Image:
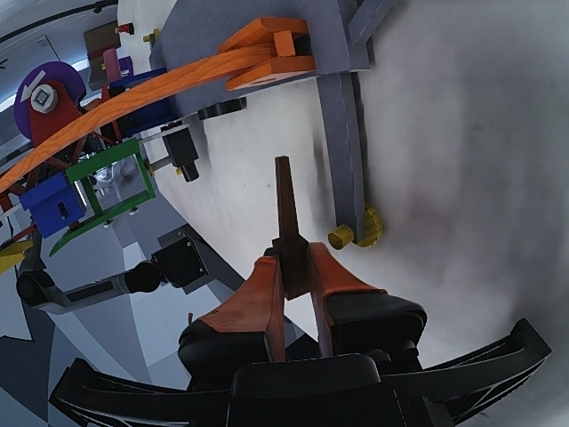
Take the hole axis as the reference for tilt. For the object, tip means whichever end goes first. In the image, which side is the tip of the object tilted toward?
Right
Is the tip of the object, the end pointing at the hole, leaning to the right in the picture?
Yes
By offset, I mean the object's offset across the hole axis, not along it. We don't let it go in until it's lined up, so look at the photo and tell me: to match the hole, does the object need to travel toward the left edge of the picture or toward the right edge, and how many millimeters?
Toward the left edge, 1 mm
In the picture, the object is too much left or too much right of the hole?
Too much right
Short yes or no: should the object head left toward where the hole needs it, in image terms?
Yes
